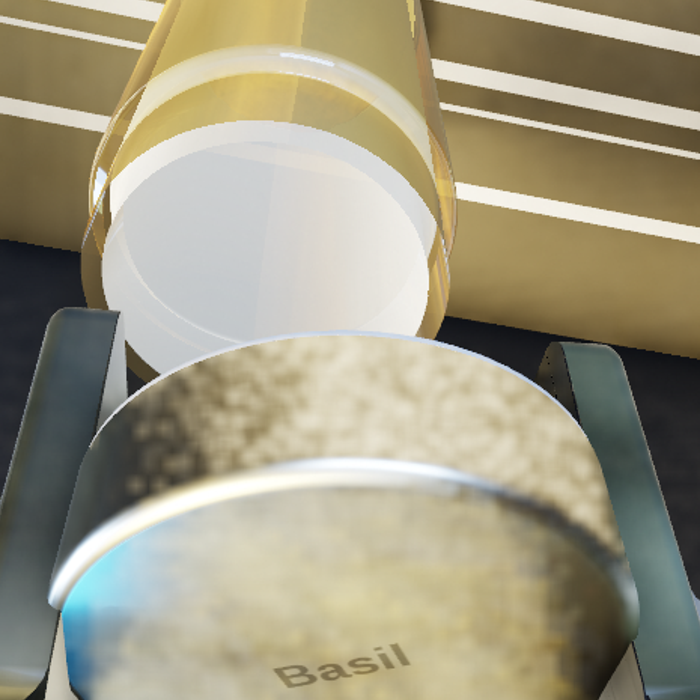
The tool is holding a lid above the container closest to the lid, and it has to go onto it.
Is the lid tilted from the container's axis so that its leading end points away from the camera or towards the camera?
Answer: Towards
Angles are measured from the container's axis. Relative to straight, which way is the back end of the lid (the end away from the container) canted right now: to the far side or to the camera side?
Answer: Far side
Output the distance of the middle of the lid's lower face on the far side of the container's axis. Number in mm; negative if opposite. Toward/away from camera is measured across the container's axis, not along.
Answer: 4.1
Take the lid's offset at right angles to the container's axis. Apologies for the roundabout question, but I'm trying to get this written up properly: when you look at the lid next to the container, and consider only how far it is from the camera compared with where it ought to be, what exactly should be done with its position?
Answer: Move it closer to the camera
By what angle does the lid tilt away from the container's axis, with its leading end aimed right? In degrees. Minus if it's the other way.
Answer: -1
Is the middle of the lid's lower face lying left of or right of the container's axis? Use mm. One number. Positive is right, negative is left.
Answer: 8.3
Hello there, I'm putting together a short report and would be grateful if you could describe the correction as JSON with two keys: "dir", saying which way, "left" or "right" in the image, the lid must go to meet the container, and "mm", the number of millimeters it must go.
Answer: {"dir": "left", "mm": 8.3}
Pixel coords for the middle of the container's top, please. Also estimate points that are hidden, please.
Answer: (272,232)
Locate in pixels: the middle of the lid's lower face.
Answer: (339,519)
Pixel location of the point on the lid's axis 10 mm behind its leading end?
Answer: (340,625)
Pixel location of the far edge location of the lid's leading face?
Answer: (323,654)
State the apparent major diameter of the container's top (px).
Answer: 362 px
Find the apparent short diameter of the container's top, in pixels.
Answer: 307 px
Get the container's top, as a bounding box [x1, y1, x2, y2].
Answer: [90, 59, 452, 370]
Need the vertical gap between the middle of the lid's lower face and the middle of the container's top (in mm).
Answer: 38.8 mm
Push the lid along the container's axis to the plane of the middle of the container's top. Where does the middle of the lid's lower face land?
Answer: (341,266)
